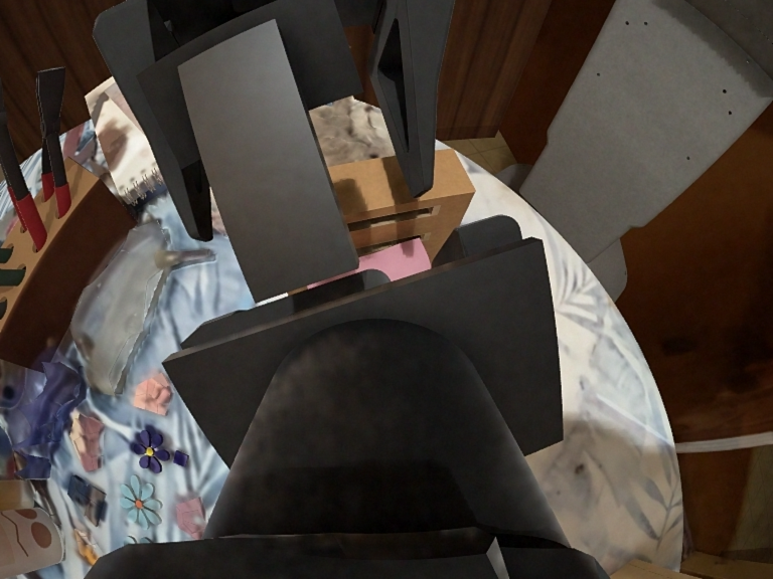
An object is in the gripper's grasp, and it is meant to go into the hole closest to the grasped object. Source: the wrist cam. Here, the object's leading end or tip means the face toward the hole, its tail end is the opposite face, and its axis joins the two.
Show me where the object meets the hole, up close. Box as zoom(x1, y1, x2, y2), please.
zoom(220, 120, 490, 390)
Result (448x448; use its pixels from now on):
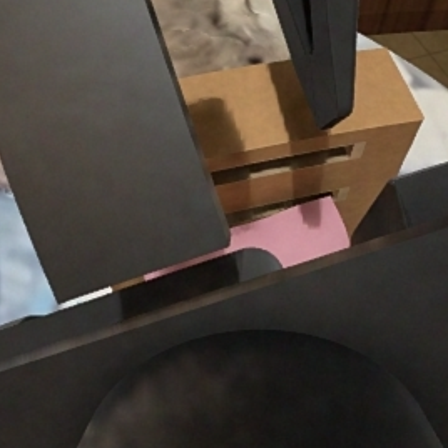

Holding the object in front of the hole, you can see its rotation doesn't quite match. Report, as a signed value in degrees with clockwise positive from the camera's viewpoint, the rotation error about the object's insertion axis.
-14 degrees

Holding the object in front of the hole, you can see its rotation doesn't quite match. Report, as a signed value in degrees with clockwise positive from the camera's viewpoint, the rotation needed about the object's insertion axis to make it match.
+14 degrees

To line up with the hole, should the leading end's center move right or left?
right

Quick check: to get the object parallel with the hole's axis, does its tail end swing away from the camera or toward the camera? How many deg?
0°
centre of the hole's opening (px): [236, 217]
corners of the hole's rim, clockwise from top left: [128, 236], [339, 189], [335, 201], [132, 247]
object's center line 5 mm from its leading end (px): [238, 240]
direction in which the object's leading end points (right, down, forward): [-0.27, -0.90, 0.34]

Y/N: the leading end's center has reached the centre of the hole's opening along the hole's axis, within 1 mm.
no
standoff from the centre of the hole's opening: 4.7 mm
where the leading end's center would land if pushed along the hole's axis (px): [230, 216]
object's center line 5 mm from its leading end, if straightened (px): [238, 240]
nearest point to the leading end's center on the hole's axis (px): [239, 228]
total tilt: 0°
